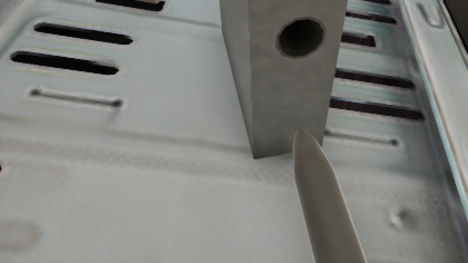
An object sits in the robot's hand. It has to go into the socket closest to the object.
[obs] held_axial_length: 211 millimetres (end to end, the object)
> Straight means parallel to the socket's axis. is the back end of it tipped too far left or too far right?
left
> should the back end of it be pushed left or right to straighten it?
right
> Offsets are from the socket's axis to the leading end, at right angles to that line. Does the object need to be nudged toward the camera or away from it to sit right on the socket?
Toward it
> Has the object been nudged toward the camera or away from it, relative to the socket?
Away from it
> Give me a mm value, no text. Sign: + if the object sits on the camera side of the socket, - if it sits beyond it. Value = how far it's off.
-3.6
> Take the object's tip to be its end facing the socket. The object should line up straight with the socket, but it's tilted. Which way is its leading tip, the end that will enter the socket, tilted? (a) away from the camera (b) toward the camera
a
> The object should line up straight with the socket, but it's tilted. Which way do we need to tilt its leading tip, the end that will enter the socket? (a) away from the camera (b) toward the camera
b
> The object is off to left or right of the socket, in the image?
Left
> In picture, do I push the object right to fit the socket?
Yes
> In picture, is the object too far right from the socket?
No
